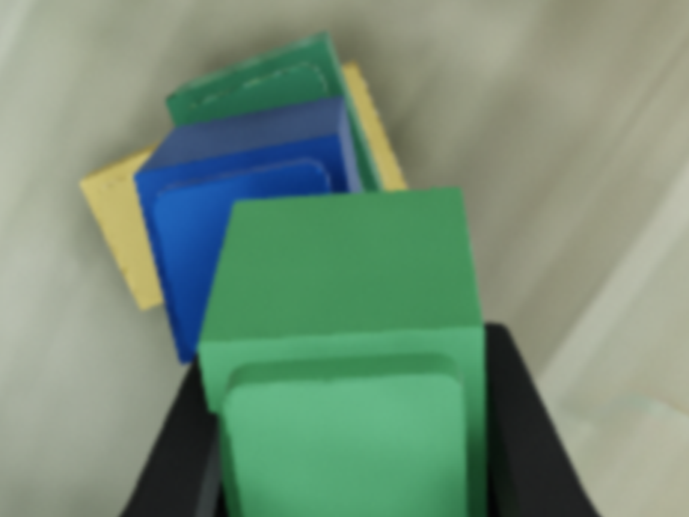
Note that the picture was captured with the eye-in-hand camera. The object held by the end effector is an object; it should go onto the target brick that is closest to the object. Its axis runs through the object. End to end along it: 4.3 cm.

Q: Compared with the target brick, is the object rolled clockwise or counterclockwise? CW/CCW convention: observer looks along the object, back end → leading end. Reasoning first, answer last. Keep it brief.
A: Across its leading end, its midline runs from (246, 297) to (464, 284)
Matched to the target brick, that would run from (248, 307) to (463, 274)
So it's rolled about 6° clockwise
Answer: Clockwise
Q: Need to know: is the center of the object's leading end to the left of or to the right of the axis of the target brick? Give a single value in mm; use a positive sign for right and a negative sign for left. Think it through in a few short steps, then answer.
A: Leading end at (354, 290), target brick at (252, 262)
Gap along the axis ≈ 4.6 mm
Pushed straight on, it lands at (355, 280)
Its miss has a component of 104.3 px right
Scale that way ≈ 6.71 px/mm
Offset = 104.3 / 6.71 = 15.5 mm
Answer: 15.5
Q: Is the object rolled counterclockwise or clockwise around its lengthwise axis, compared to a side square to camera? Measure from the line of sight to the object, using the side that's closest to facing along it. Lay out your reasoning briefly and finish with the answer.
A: Across its leading end, its midline runs from (246, 297) to (464, 284)
Square to the camera, that would run from (245, 287) to (463, 294)
So it's rolled about 6° counterclockwise
Answer: Counterclockwise
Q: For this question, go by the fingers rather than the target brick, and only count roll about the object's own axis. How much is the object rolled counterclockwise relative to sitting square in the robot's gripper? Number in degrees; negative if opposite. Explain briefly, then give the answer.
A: Across its leading end, its midline runs from (246, 297) to (464, 284)
Square in the fingers, that would run from (245, 290) to (464, 292)
So it's rolled about 4° counterclockwise
Answer: 4
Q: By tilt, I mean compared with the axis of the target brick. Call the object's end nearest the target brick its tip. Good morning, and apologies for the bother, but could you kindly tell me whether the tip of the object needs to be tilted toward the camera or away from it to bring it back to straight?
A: Away
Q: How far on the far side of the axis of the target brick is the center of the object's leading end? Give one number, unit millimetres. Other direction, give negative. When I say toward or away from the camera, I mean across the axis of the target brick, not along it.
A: 0.3
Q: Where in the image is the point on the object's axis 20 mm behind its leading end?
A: (352, 365)
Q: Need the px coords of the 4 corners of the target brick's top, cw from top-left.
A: (146, 194), (324, 160), (356, 330), (186, 359)
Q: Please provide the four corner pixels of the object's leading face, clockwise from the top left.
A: (233, 198), (461, 184), (466, 375), (259, 387)
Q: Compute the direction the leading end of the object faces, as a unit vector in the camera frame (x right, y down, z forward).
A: [-0.04, -0.57, 0.82]
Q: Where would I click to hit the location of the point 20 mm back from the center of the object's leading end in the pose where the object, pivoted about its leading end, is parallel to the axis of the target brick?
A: (353, 340)
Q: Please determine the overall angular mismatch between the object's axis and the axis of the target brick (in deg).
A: 10°
